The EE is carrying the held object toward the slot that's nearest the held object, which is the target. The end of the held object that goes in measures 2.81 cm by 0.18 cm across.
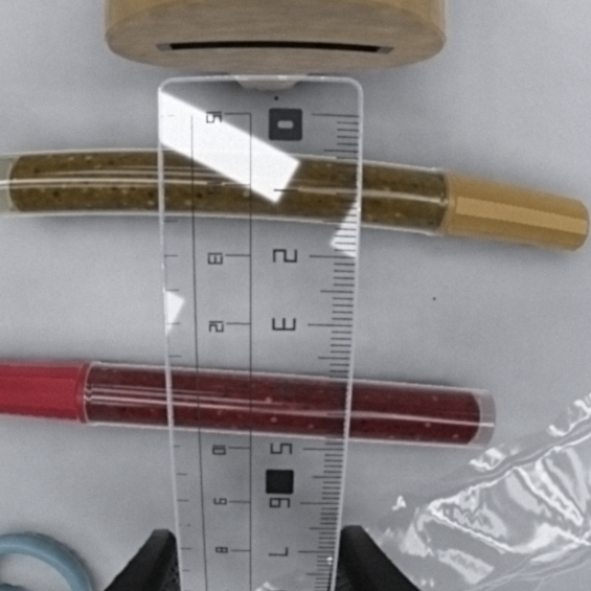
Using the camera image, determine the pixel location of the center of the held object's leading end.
(259, 75)
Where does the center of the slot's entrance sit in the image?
(275, 44)
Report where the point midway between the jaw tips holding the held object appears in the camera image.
(256, 566)
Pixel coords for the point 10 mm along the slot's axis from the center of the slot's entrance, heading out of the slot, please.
(275, 107)
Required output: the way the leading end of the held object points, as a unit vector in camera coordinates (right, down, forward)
[0.00, -0.91, -0.41]
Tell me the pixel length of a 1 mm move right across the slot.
6.8
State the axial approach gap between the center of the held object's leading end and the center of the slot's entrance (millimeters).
6
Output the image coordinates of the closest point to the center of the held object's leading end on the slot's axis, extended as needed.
(275, 84)
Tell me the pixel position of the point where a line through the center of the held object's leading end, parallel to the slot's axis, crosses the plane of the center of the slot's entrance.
(259, 32)
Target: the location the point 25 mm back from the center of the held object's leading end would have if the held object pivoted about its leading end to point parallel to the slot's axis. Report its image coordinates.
(260, 251)
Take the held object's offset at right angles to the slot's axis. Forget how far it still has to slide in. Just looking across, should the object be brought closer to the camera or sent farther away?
farther away
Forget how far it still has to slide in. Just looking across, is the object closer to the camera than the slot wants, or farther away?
closer
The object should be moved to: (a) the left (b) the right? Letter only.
b
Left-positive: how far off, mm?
2 mm
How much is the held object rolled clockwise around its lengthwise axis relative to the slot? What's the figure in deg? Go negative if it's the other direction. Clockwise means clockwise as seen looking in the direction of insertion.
-3
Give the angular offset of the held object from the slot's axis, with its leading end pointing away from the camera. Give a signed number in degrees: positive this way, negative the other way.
-1
